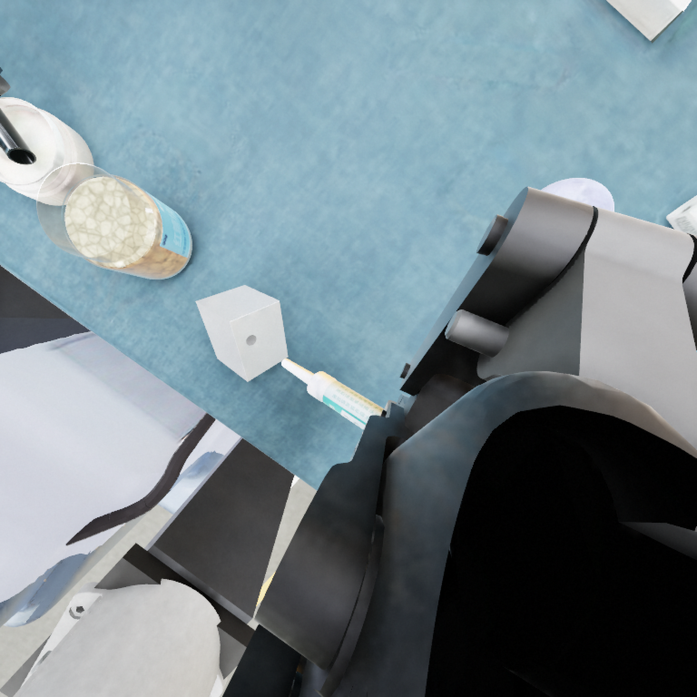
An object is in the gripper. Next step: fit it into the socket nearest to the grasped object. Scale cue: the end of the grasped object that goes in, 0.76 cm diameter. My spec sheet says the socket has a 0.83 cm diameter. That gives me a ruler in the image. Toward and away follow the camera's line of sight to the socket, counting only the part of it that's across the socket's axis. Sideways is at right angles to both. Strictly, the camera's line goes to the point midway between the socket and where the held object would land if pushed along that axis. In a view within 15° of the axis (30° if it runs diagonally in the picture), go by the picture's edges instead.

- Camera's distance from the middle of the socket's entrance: 19.0 cm
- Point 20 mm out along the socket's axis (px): (268, 351)
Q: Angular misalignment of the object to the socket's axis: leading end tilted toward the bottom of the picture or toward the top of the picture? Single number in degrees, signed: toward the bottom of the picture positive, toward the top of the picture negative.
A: 0
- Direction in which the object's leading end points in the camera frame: [-0.78, -0.39, 0.50]
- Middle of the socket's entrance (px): (251, 340)
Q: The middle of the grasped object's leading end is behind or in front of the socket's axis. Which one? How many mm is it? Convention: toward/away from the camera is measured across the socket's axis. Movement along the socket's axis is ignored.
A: Behind, 6.3 mm
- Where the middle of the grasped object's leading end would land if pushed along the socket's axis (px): (256, 344)
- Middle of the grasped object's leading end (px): (284, 362)
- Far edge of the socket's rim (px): (255, 342)
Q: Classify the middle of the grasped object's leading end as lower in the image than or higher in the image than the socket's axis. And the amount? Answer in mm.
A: Lower, 0.7 mm
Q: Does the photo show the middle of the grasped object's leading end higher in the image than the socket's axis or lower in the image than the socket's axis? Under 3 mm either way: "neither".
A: neither
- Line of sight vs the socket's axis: 41 degrees
